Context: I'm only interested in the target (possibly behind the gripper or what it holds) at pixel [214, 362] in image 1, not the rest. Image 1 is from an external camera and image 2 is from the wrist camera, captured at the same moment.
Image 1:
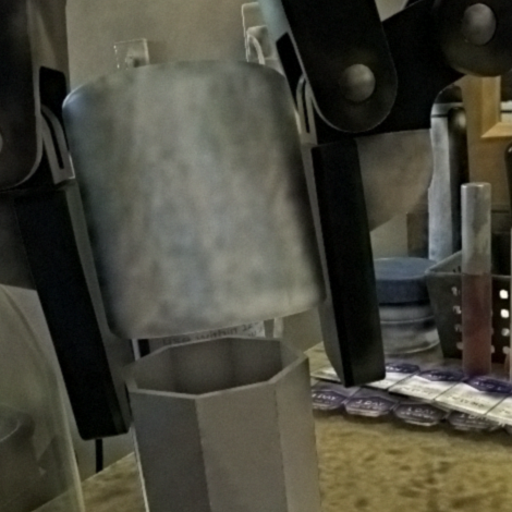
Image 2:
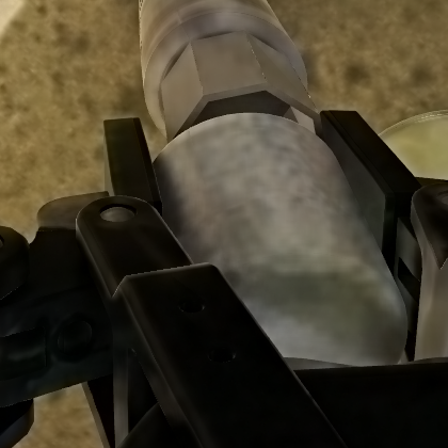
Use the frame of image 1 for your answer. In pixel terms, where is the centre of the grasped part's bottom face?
(223, 320)
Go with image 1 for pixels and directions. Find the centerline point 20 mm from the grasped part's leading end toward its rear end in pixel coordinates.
(200, 195)
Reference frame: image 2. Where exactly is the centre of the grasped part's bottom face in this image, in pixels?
(240, 189)
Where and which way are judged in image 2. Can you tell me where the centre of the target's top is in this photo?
(249, 158)
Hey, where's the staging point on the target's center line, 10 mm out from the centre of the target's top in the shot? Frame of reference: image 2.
(257, 183)
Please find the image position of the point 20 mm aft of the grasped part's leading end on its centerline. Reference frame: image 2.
(263, 268)
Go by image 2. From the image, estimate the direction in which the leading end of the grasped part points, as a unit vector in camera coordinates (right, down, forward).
[-0.06, -0.44, 0.90]
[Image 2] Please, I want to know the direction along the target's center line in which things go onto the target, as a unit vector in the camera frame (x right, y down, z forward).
[0.00, -0.27, 0.96]
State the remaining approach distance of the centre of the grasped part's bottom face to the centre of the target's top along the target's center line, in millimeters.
6 mm
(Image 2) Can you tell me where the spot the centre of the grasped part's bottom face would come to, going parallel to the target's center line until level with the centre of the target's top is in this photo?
(236, 174)
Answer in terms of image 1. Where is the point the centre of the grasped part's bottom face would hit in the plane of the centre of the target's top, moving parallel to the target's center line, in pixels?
(228, 355)
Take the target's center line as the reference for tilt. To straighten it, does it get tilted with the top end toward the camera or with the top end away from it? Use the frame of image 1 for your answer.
Top toward
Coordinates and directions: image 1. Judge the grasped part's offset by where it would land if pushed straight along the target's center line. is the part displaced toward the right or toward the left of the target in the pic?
toward the right
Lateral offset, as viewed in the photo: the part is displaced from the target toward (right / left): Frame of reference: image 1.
Right
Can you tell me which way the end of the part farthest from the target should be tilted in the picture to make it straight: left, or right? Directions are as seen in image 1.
Right
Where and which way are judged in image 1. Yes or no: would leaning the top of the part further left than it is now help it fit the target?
no
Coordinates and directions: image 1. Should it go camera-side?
Yes.
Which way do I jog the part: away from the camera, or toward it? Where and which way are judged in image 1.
toward
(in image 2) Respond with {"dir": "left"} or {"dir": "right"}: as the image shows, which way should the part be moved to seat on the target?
{"dir": "right"}
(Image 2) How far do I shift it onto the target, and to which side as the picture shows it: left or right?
3 mm to the right
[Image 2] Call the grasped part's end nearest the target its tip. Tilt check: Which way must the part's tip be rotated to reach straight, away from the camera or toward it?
The tip must be rotated 11° away from the camera.
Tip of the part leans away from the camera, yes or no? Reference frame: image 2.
No
